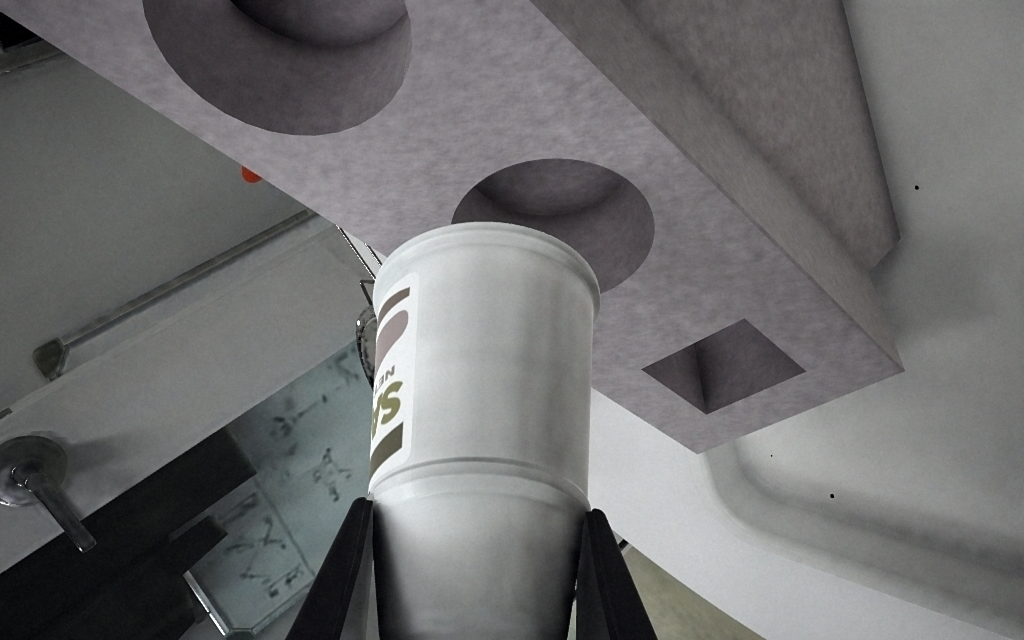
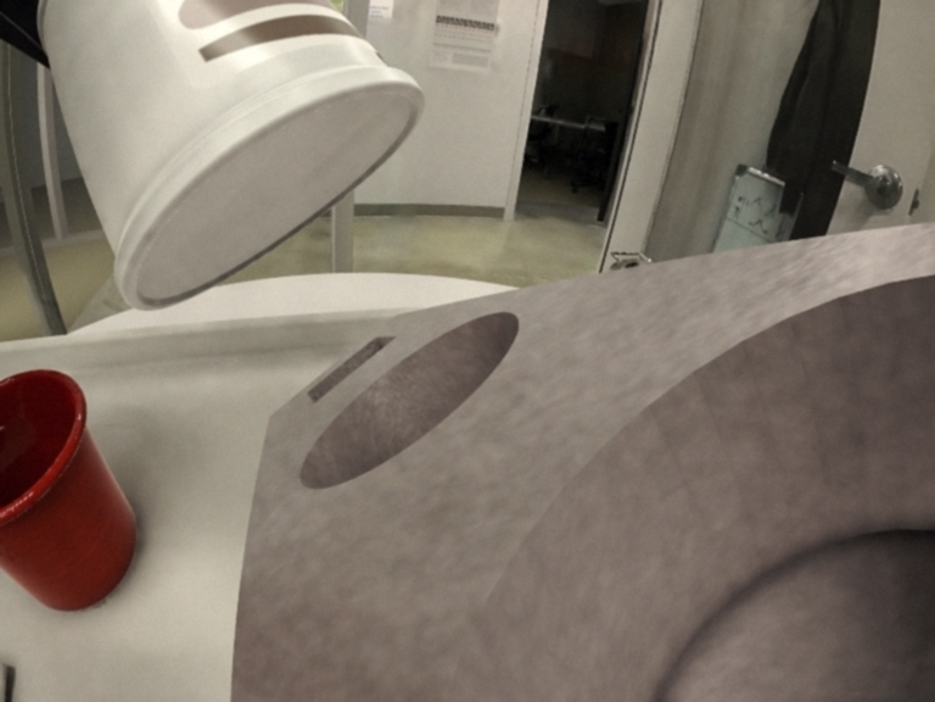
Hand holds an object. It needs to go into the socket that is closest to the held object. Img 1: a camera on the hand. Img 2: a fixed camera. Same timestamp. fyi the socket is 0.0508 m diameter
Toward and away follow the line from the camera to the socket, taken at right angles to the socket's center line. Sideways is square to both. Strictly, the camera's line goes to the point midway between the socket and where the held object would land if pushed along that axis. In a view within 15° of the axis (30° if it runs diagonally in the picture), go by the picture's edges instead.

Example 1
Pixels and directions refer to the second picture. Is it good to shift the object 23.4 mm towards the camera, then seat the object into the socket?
No. That move goes the wrong way. Move the object 23.4 mm away from the camera. Then slide it straight in.
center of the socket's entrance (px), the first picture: x=551, y=238
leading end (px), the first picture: x=487, y=299
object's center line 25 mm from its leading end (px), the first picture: x=484, y=405
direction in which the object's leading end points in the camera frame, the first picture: [0.00, -0.79, 0.61]
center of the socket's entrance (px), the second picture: x=403, y=392
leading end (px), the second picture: x=280, y=206
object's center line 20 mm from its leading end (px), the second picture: x=210, y=97
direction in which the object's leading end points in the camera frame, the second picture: [0.55, 0.80, 0.24]
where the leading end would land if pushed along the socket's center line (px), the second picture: x=436, y=419
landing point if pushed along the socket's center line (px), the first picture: x=490, y=183

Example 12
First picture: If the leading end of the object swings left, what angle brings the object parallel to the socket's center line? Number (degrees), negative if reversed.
0
